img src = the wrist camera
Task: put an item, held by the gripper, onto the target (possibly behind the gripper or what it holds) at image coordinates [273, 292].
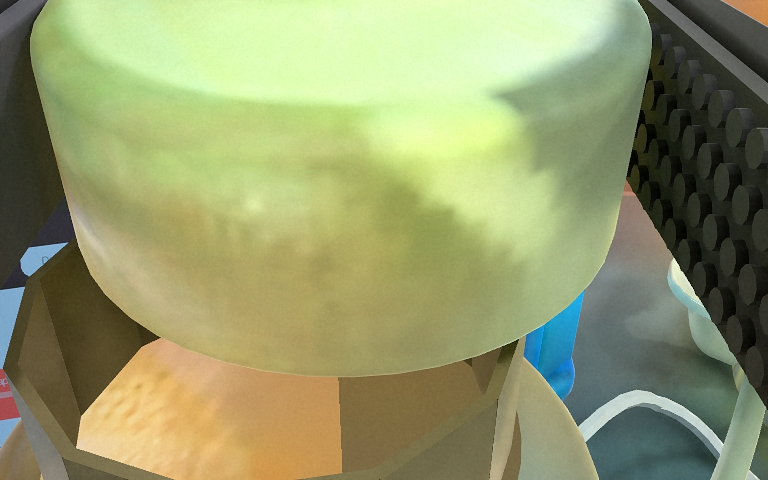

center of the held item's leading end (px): (349, 195)
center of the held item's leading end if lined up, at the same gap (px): (270, 262)
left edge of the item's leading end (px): (84, 209)
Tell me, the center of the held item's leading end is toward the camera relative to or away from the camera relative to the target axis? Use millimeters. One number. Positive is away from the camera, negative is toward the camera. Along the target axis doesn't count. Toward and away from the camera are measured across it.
13
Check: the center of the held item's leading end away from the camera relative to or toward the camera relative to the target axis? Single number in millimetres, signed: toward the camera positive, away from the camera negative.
-13
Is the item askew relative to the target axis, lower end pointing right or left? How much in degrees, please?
0°
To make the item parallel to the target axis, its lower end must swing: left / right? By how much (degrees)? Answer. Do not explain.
0°
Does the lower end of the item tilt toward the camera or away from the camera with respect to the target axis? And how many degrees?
0°
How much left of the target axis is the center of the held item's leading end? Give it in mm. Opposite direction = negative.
-10
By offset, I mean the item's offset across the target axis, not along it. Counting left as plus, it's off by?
-10 mm
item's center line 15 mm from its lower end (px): (346, 85)
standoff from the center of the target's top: 4 mm
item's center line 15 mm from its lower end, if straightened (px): (345, 85)
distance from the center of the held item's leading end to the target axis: 16 mm
